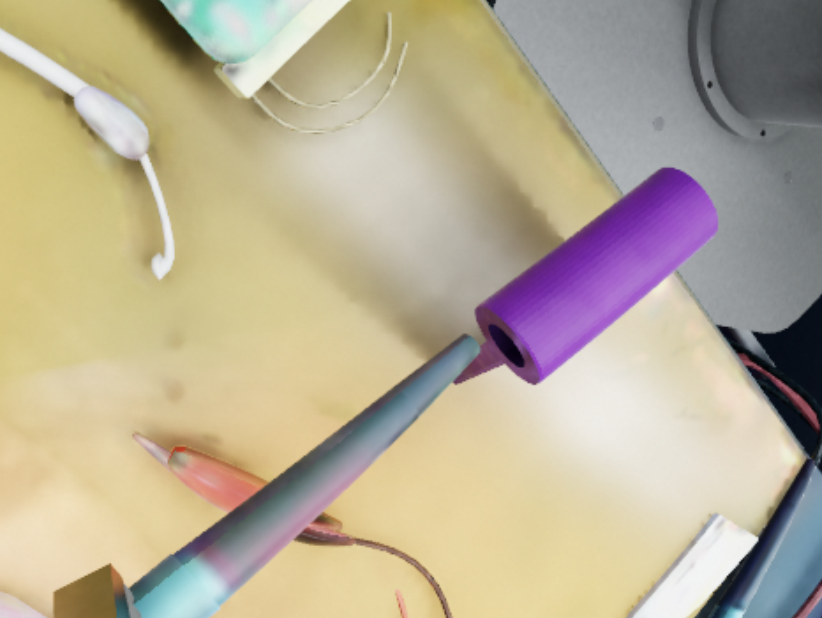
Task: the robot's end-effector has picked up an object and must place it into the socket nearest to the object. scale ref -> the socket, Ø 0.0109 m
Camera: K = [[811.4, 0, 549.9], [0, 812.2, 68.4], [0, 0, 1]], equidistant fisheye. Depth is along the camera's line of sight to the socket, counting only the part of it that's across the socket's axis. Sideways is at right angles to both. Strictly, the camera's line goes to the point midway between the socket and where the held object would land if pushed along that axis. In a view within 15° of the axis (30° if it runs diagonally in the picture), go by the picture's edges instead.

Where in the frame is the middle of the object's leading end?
(470, 343)

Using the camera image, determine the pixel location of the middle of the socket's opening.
(506, 346)

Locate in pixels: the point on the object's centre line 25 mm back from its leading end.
(385, 420)

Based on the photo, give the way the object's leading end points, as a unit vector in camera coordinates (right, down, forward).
[0.59, -0.40, 0.71]

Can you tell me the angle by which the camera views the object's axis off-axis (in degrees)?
62

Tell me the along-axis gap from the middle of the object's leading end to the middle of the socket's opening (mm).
4.1

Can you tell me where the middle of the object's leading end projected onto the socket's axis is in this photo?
(490, 357)

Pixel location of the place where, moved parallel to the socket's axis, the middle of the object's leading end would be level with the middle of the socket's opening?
(486, 332)

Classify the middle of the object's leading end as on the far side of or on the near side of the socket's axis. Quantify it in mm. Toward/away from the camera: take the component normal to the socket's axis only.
5.6 mm to the far side

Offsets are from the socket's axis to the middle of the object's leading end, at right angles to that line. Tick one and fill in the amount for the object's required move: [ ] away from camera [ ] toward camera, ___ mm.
Toward camera, 5.6 mm

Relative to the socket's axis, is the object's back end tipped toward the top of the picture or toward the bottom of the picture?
Down

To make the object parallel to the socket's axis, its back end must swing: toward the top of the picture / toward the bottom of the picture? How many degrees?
5° up

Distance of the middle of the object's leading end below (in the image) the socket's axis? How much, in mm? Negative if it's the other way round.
-4.7

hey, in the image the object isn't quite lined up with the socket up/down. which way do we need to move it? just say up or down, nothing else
down

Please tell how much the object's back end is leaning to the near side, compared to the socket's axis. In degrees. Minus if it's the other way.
14

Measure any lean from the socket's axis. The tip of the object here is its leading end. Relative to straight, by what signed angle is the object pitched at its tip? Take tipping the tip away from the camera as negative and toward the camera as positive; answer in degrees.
-14°
